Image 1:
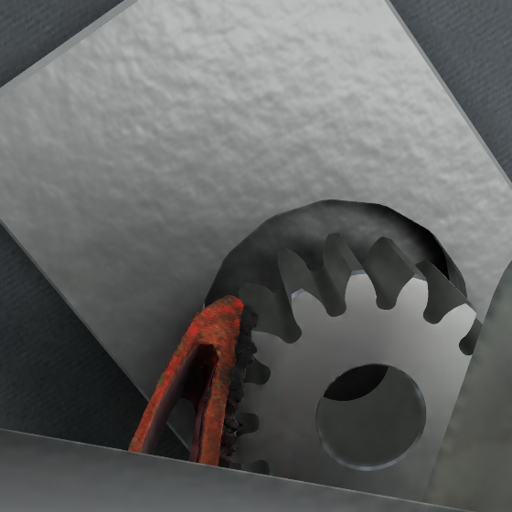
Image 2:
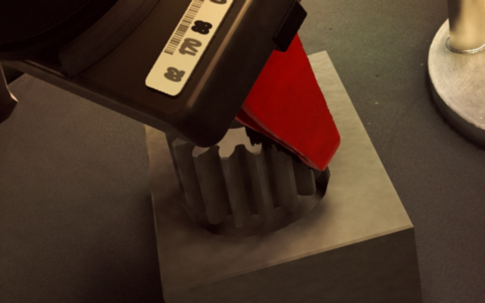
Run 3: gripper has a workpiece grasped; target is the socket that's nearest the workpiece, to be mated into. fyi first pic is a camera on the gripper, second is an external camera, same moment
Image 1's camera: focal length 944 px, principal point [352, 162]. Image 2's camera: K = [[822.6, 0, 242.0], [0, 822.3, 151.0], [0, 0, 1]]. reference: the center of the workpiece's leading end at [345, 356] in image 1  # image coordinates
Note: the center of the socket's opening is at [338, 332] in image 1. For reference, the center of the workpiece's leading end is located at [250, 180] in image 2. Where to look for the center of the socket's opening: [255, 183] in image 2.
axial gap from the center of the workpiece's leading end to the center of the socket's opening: 3.8 mm

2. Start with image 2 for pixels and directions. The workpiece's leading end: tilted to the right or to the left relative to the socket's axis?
left

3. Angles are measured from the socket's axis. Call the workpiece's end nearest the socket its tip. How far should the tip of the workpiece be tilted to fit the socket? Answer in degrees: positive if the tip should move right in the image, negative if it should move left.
+3°
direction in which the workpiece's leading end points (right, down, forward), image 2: [0.16, 0.79, 0.59]
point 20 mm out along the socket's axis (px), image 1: [352, 379]
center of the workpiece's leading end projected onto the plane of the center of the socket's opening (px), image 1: [342, 348]

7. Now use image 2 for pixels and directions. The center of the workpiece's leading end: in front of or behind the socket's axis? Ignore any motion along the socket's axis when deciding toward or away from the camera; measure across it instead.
in front

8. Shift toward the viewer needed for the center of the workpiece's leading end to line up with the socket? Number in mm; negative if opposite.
-2.8
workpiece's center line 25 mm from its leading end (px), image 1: [371, 416]
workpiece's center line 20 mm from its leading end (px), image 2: [239, 127]
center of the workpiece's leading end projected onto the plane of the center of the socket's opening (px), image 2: [253, 190]

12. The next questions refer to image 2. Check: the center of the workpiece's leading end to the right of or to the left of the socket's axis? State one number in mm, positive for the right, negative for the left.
-1.0

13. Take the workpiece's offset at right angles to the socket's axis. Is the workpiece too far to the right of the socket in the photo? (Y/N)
N

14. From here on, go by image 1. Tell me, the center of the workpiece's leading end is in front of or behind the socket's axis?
behind

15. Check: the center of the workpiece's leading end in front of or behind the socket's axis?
behind
